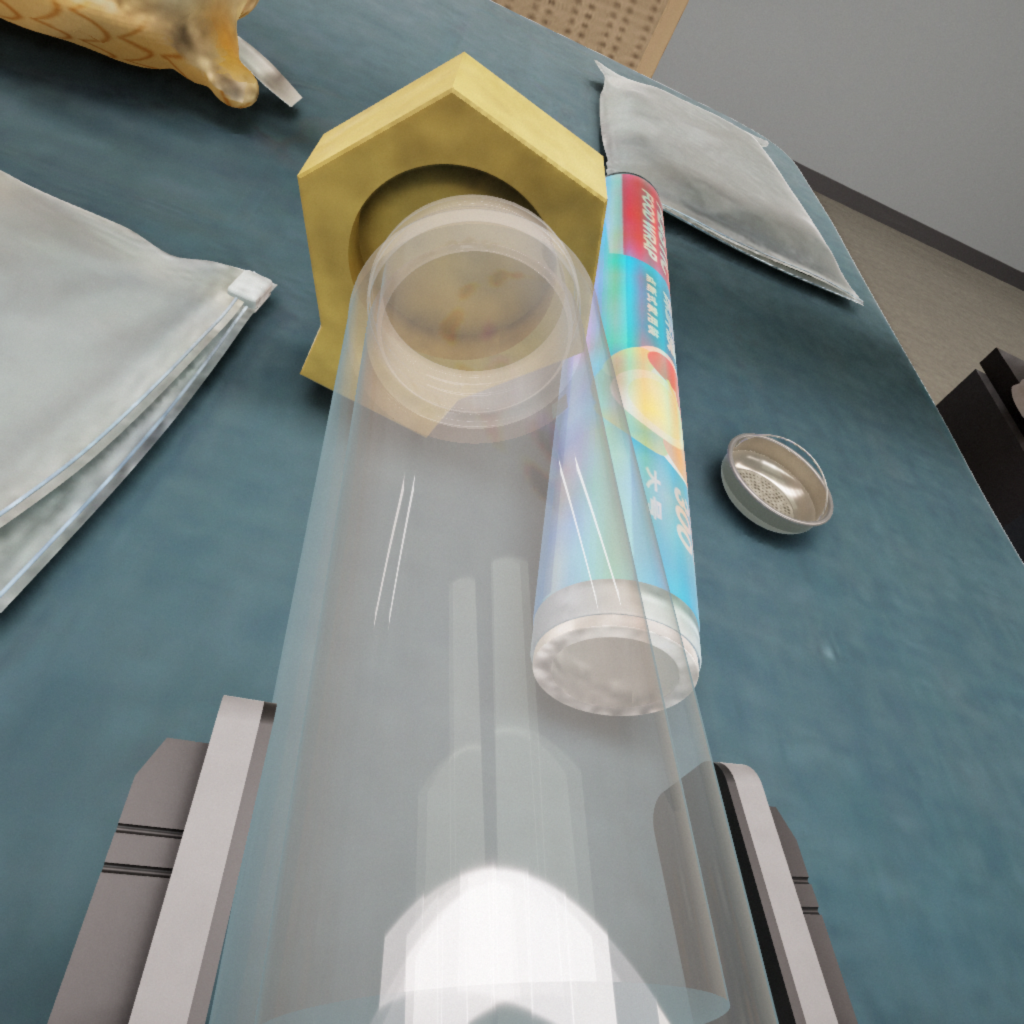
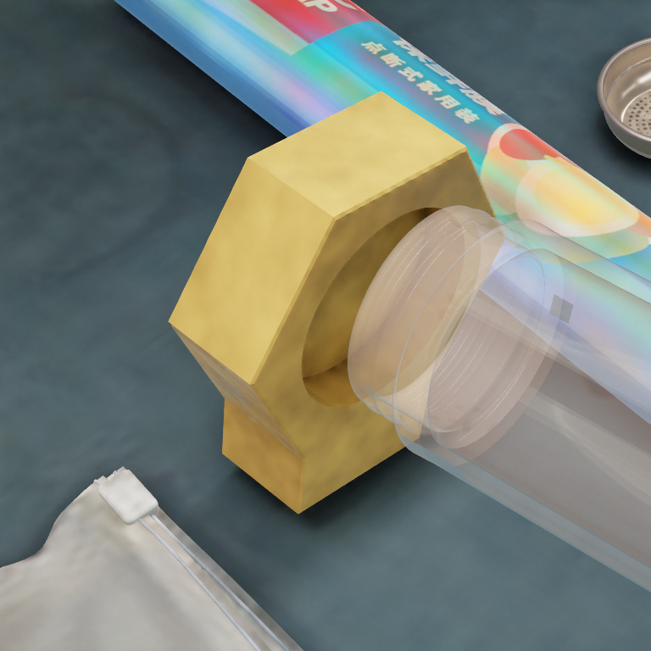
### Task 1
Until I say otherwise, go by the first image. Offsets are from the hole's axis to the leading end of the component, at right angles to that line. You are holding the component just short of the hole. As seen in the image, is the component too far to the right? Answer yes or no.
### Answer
Yes
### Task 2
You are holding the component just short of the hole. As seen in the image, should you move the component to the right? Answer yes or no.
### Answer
No
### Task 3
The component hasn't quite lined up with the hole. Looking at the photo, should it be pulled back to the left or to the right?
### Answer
It should be pulled back to the left.
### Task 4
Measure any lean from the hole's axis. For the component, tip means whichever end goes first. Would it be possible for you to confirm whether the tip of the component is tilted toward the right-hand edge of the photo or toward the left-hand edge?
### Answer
It is tilted toward the left-hand edge.
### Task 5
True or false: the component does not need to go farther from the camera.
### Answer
True
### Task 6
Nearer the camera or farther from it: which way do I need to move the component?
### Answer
Nearer the camera.
